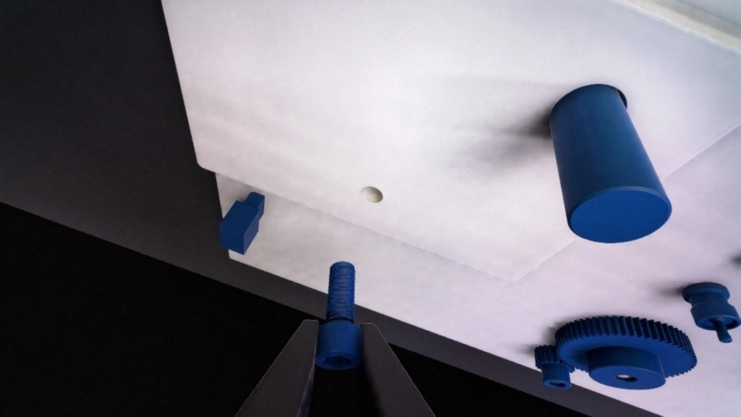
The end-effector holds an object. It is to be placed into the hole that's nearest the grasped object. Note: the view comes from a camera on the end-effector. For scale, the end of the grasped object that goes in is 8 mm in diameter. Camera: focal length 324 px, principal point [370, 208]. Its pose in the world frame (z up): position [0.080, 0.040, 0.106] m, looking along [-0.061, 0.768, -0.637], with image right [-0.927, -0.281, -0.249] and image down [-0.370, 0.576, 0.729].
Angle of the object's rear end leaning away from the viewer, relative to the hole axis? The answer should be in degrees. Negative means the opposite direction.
-7

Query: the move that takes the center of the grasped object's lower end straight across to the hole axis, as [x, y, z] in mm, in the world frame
[-0.9, 1.6, 0.0]

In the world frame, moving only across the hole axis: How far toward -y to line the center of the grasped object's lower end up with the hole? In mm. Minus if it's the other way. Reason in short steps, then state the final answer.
Move to the right ≈ 0.8 mm, along [-1.00, -0.06, 0.00]
Move away from the viewer ≈ 1.7 mm, along [-0.06, 1.00, 0.00]
y: 0.8 × -0.06 + 1.7 × 1.0 = 1.7 mm
So: -1.7

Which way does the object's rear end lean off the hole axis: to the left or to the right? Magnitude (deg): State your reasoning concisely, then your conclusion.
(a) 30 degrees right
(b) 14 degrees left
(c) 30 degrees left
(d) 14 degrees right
Leading end at [342, 268]
20 mm back along its center line: [339, 329]
If it were straight, that would be at [321, 329]
The difference has a component of 17.4 px to the right
At about 3.6 px/mm, that's 17.4 / 3.6 = 4.8 mm
Its rear end leans asin(4.8 / 20) = 14° that way, so its leading end points to the left
So: d

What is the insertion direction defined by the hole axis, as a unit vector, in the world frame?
[0.00, 0.00, -1.00]

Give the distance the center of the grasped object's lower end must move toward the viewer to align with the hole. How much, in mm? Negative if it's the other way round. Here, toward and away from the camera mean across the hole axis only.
-1.7

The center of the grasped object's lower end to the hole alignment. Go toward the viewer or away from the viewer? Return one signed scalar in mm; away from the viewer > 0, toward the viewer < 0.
1.7

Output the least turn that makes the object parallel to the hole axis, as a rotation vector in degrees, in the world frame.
[-8, 14, 0]

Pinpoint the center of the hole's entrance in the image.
[371, 195]

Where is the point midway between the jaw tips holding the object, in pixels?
[343, 328]

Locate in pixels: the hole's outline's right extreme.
[382, 198]

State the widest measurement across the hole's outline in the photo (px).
23

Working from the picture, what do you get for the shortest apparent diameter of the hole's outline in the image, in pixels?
15

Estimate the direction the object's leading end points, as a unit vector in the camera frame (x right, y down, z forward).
[-0.02, -0.71, 0.70]

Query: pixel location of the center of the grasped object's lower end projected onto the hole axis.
[344, 272]

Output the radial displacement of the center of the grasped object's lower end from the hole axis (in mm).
1.9
